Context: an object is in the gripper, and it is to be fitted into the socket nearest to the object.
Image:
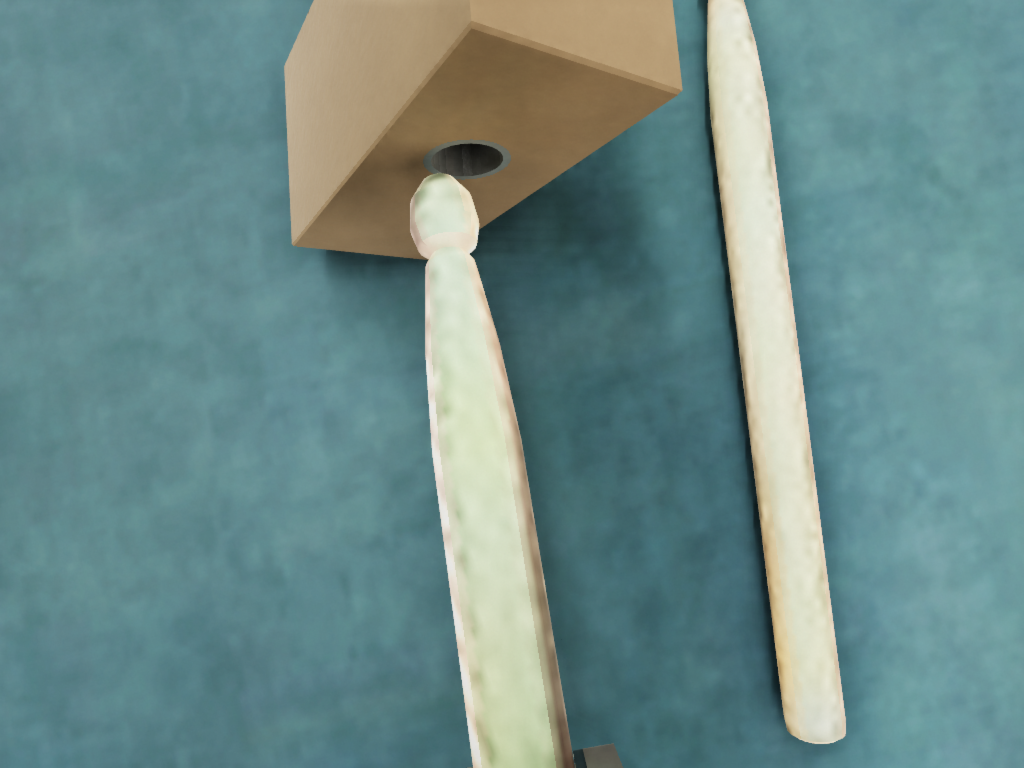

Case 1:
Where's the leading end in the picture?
[437, 176]
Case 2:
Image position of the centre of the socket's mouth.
[467, 160]
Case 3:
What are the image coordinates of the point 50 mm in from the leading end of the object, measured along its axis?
[472, 411]
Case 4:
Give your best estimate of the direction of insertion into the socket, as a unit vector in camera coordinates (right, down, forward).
[-0.08, -0.99, 0.11]
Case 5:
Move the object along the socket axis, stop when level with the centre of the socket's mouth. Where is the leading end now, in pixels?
[435, 155]
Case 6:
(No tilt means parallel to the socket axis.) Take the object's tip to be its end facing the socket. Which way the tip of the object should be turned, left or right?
It should be turned to the right.
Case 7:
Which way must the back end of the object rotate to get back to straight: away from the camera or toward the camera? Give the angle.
Away from the camera, 10°
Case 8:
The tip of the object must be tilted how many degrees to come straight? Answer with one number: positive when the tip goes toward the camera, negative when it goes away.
+10°
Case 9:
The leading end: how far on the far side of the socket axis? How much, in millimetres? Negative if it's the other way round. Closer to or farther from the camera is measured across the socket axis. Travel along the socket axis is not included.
-3.2
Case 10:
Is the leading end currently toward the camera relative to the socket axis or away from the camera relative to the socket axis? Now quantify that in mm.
Toward, 3.2 mm
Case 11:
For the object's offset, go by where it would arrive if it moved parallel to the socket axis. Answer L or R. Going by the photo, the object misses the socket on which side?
L
